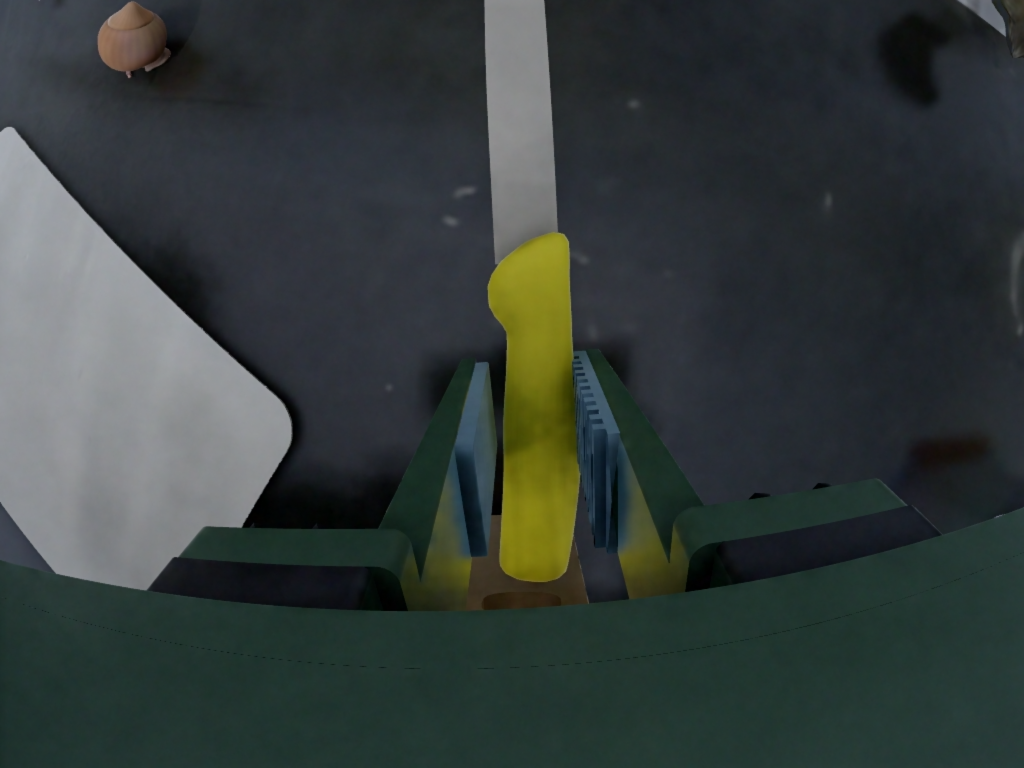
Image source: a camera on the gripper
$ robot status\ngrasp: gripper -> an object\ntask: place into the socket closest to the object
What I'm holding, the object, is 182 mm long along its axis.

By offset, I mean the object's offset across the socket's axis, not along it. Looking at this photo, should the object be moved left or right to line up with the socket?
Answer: It should be moved left.

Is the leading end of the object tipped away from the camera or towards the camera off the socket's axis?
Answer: Away

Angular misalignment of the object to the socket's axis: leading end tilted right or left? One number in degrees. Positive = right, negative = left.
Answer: -1

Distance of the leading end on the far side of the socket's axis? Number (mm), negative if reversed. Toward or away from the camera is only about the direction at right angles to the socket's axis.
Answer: 0

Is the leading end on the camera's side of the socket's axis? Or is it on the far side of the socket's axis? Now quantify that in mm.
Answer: 0 mm
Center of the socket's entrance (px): (521, 603)
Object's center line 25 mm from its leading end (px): (537, 506)
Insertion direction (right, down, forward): [0.02, 0.99, 0.11]
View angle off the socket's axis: 59°
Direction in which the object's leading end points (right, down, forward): [0.01, 0.94, 0.34]
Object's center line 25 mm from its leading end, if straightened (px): (535, 496)
